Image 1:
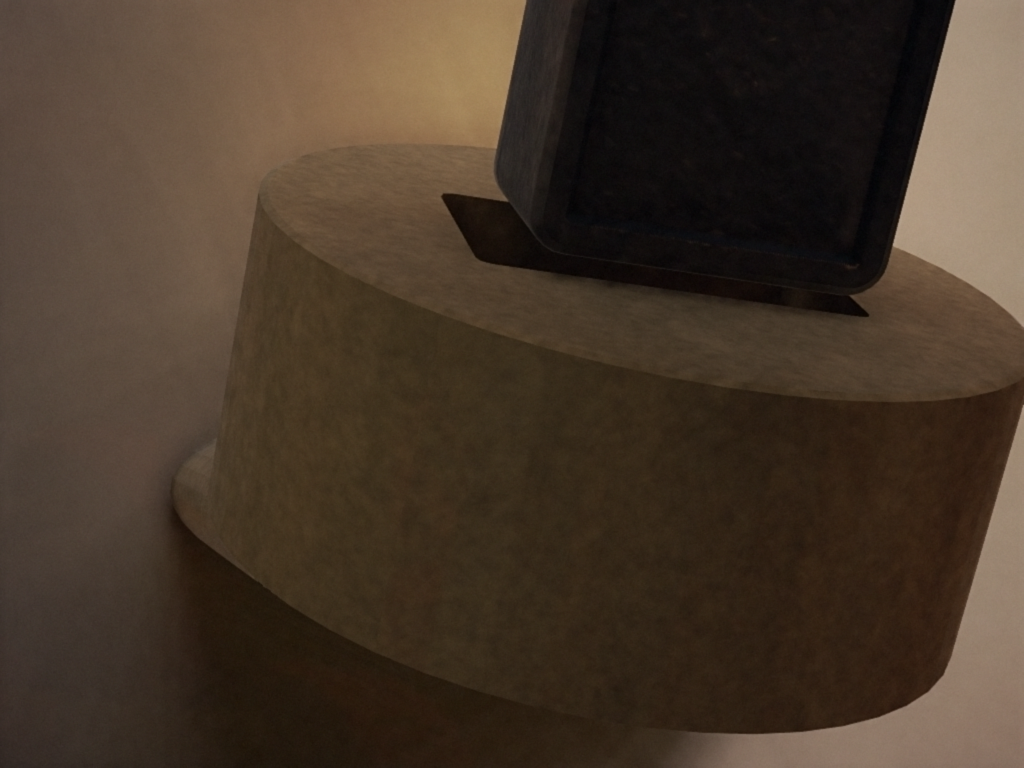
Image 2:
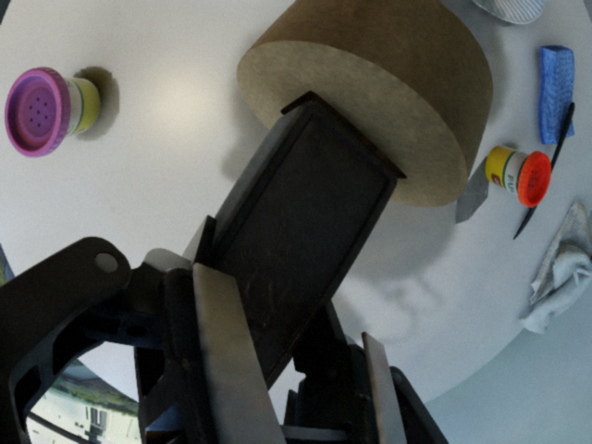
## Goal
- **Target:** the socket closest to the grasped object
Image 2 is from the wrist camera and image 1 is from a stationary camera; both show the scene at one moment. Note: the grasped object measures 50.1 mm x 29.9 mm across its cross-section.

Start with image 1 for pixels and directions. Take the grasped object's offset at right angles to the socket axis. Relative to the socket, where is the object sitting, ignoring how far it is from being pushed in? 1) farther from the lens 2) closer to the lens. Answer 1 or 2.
2
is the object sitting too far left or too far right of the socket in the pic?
too far right
